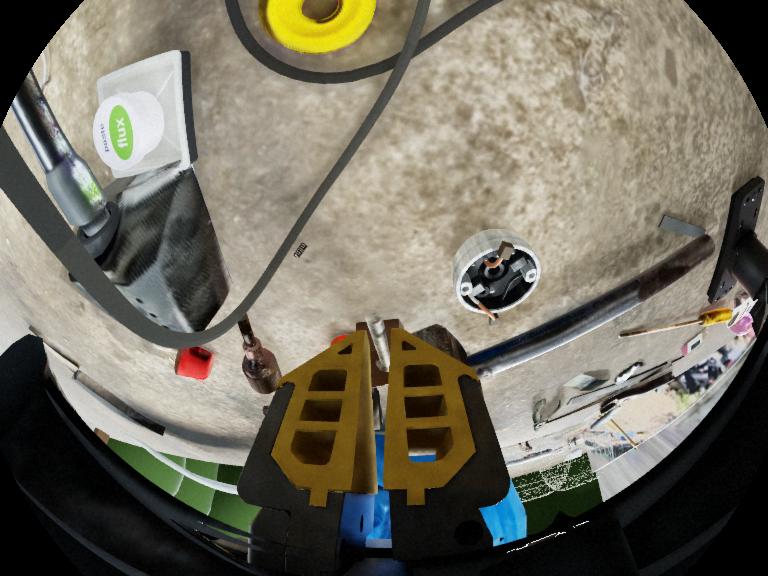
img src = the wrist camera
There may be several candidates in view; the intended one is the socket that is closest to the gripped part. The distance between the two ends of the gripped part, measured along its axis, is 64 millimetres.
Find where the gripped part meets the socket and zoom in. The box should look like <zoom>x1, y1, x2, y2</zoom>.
<zoom>340, 320, 440, 420</zoom>
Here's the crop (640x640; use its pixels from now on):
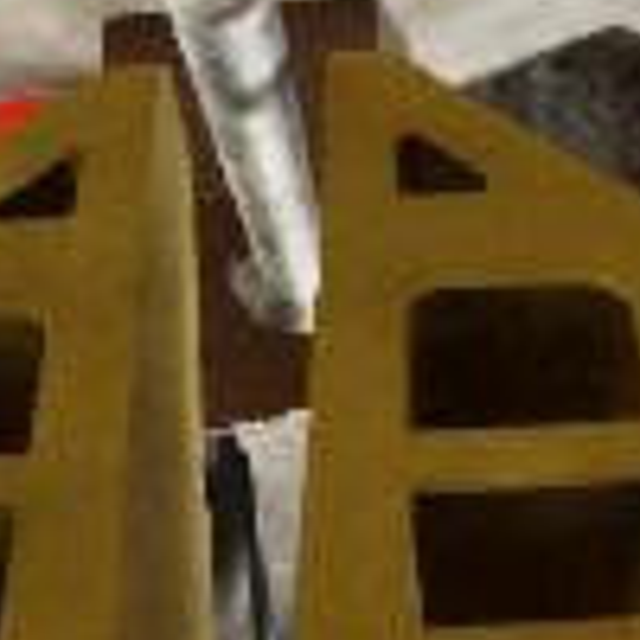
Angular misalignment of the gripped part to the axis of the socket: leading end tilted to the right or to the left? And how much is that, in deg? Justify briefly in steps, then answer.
Leading end at (301, 288)
50 mm back along its center line: (243, 78)
If it were straight, that would be at (298, 256)
The difference has a component of 55.1 px to the left
At about 18.69 px/mm, that's 55.1 / 18.69 = 2.9 mm
Its tail end leans asin(2.9 / 50) = 3° that way, so its leading end points to the right
Final answer: right, 3 deg
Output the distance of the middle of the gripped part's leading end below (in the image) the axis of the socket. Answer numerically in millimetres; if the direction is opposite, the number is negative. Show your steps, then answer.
Leading end at (301, 288), socket at (296, 278)
Gap along the axis ≈ 29.6 mm
Pushed straight in, it lands at (302, 299)
Its miss has a component of 20.7 px toward the bottom of the picture
Scale that way ≈ 10.33 px/mm
Offset = 20.7 / 10.33 = 2.0 mm
Final answer: 2.0
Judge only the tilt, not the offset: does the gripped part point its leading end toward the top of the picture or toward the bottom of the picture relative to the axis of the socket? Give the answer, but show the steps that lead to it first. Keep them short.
Leading end at (301, 288)
50 mm back along its center line: (243, 78)
If it were straight, that would be at (298, 256)
The difference has a component of 179.8 px toward the top of the picture
At about 18.48 px/mm, that's 179.8 / 18.48 = 9.7 mm
Its tail end leans asin(9.7 / 50) = 11° that way, so its leading end points toward the bottom of the picture
Final answer: down
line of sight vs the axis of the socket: 2 deg
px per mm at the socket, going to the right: 10.5
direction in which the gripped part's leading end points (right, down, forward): [0.07, 0.48, 0.88]
